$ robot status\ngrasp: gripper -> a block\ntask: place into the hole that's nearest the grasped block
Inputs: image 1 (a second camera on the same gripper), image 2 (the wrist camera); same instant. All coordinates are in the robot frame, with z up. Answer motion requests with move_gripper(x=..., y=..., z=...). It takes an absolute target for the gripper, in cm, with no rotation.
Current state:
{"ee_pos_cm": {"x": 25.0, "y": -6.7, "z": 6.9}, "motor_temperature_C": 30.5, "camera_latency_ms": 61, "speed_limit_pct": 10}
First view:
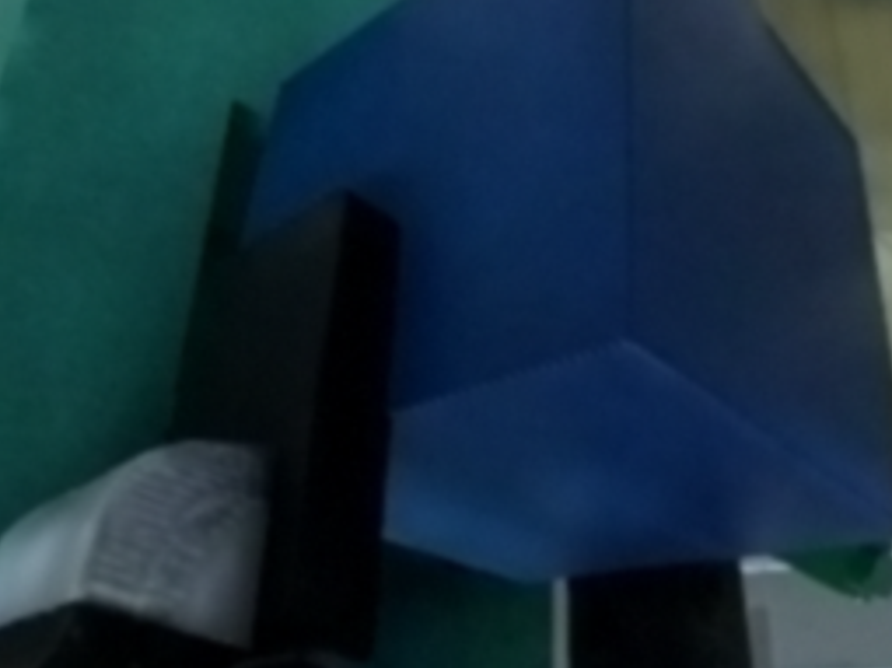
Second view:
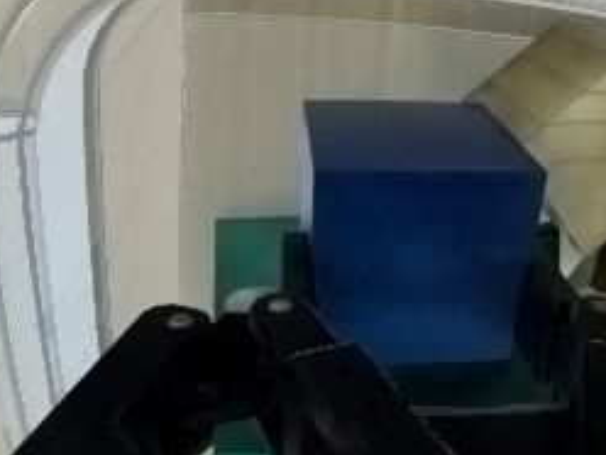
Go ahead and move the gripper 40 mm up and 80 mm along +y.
move_gripper(x=25.0, y=1.3, z=10.9)
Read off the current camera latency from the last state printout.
61 ms
